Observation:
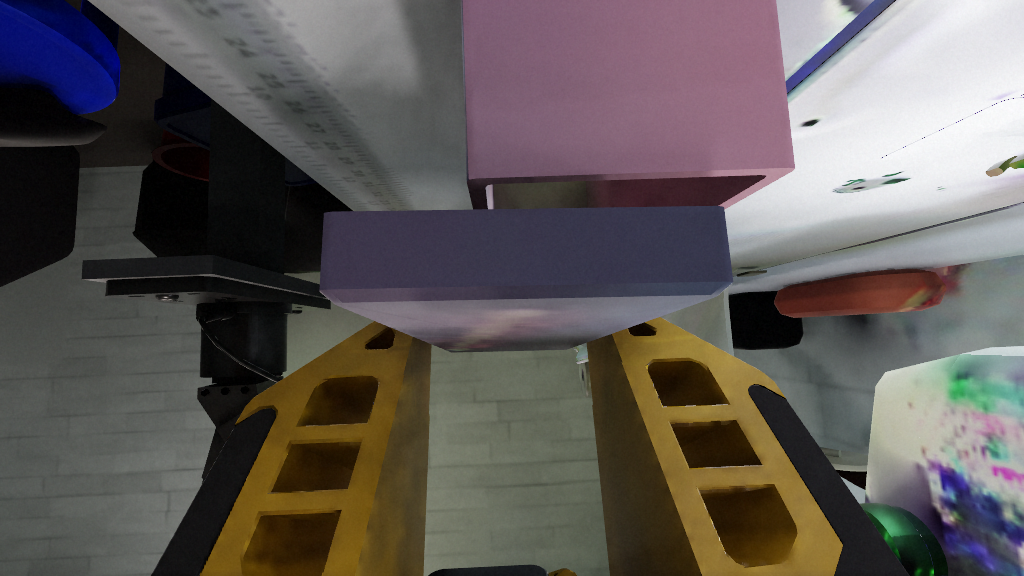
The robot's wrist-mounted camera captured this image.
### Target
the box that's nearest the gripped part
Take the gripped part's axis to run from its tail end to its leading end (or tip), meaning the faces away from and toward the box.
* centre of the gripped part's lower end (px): (512, 298)
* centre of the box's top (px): (565, 257)
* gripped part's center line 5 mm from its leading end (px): (513, 323)
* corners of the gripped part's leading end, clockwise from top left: (319, 211), (728, 205), (567, 323), (448, 326)
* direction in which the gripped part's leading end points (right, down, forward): [-0.03, -0.98, 0.19]
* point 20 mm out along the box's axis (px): (571, 356)
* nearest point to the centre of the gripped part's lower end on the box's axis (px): (568, 297)
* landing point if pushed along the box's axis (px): (510, 257)
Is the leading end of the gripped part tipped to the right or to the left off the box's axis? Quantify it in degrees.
right, 0.7°
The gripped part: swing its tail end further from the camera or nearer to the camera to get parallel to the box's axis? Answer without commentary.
further
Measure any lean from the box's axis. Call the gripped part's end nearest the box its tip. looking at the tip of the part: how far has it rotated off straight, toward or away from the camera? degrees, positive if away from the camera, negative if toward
+5.0°
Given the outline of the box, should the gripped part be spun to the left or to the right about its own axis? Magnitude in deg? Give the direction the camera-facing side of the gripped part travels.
left, 0.3°
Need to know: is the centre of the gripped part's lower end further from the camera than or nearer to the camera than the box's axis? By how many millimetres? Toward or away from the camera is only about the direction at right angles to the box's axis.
nearer, 2.5 mm
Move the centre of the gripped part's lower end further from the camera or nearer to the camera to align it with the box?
further
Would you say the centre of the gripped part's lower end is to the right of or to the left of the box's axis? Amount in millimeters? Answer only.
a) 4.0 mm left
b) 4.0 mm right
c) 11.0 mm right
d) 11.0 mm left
d
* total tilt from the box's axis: 5.0°
